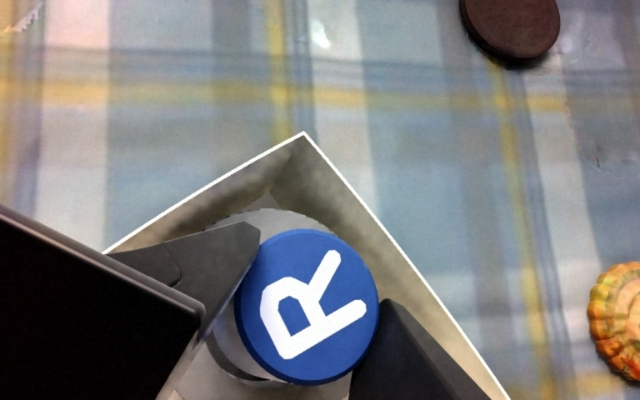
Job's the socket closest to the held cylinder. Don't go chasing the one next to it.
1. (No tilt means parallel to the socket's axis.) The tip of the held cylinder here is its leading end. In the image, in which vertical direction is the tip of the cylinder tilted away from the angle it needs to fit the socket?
Down
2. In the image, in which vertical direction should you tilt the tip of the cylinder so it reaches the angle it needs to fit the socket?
Up
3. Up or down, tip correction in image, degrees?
Up 1.7°
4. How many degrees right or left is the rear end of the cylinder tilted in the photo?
4.7° right.
